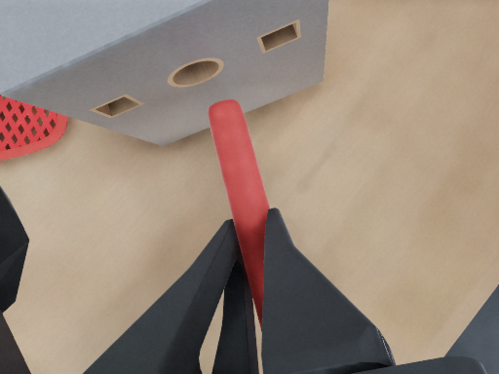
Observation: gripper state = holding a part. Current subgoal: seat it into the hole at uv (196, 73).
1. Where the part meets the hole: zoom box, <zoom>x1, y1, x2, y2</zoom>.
<zoom>120, 0, 340, 220</zoom>
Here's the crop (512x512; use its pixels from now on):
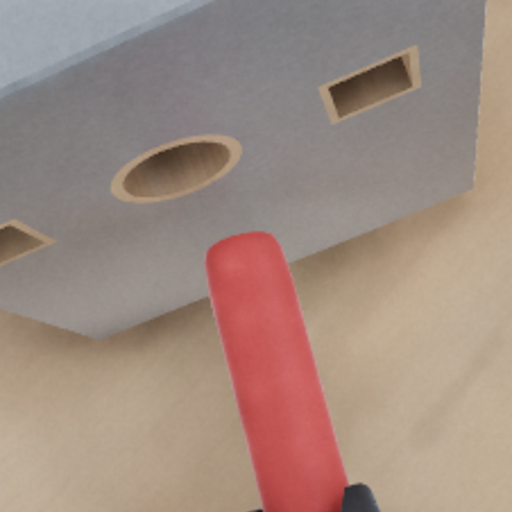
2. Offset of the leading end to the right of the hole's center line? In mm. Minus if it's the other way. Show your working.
Leading end at (239, 244), hole at (177, 170)
Gap along the axis ≈ 10.4 mm
Pushed straight in, it lands at (217, 183)
Its miss has a component of 34.0 px to the right
Scale that way ≈ 6.63 px/mm
Offset = 34.0 / 6.63 = 5.1 mm
So: +5.1
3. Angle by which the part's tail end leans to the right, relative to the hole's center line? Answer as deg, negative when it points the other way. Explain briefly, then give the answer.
Leading end at (239, 244)
30 mm back along its center line: (288, 430)
If it were straight, that would be at (304, 425)
The difference has a component of 17.0 px to the left
At about 6.54 px/mm, that's 17.0 / 6.54 = 2.6 mm
Its tail end leans asin(2.6 / 30) = 5° that way, so its leading end points to the right
So: -5
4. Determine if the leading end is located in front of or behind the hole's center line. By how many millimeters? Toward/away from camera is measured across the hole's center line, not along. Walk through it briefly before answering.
Leading end at (239, 244), hole at (177, 170)
Gap along the axis ≈ 10.4 mm
Pushed straight in, it lands at (217, 183)
Its miss has a component of 25.4 px away from the viewer
Scale that way ≈ 2.52 px/mm
Offset = 25.4 / 2.52 = 10.1 mm
So: 10.1 mm behind
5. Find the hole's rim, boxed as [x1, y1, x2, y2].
[122, 141, 230, 197]
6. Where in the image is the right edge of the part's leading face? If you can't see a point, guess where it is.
(277, 234)
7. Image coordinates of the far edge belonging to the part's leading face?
(243, 255)
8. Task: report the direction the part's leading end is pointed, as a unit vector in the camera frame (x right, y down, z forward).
[-0.25, -0.96, 0.09]
